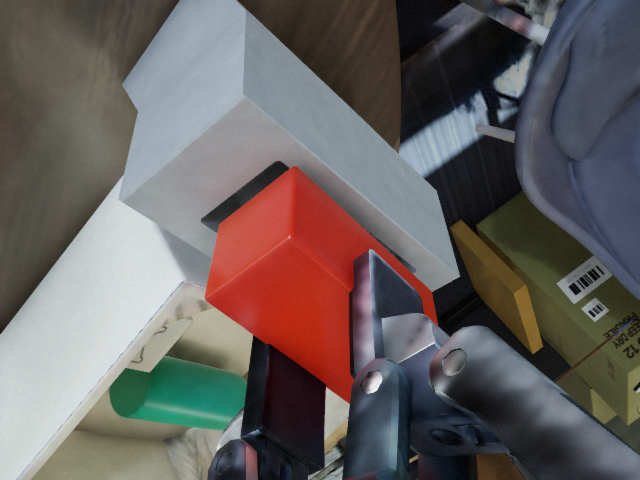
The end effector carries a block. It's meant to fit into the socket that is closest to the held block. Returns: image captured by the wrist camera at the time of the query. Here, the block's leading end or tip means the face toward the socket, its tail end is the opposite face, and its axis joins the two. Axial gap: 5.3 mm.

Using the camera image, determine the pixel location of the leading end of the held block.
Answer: [329, 258]
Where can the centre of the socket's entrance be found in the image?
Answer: [314, 247]
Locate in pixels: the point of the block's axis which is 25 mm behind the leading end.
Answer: [331, 321]
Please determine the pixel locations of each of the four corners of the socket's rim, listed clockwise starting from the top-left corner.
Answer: [198, 220], [278, 159], [418, 271], [342, 315]
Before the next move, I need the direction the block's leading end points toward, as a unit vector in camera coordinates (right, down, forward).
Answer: [-0.01, -0.62, 0.78]
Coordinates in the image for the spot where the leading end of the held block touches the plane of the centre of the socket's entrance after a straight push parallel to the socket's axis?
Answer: [328, 244]
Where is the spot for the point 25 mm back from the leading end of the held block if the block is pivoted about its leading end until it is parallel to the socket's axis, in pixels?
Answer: [336, 330]
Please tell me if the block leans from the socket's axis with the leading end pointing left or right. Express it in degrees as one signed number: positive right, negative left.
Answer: 3
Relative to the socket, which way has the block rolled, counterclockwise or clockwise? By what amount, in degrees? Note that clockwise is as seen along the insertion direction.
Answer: 0°
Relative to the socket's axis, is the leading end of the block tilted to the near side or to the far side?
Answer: far side
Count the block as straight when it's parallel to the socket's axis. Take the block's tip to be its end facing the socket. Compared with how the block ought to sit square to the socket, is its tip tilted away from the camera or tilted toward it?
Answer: Away from the camera
